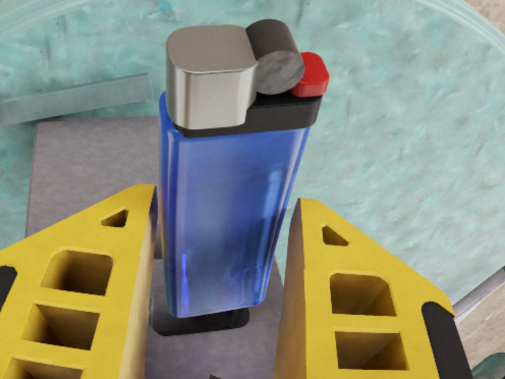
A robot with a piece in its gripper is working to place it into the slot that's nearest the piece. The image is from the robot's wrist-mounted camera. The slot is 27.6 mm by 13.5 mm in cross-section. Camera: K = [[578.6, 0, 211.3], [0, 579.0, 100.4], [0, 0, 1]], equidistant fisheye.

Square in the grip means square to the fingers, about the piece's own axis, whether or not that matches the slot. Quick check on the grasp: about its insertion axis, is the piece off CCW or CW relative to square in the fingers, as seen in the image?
CCW
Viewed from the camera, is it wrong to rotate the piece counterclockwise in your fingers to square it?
Yes
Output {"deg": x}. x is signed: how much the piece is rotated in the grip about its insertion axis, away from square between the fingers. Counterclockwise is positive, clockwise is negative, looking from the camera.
{"deg": 14}
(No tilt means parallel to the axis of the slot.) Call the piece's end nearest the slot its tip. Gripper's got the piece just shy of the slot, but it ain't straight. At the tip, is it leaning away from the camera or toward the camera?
Away
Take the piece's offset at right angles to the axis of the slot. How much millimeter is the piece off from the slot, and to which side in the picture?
3 mm to the right
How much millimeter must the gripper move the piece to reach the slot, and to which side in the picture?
3 mm to the left
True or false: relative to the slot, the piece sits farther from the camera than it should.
False
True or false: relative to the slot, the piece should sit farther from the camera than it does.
True
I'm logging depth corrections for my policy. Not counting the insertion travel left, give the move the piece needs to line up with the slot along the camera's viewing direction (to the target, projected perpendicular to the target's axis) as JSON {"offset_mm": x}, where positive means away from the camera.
{"offset_mm": 3}
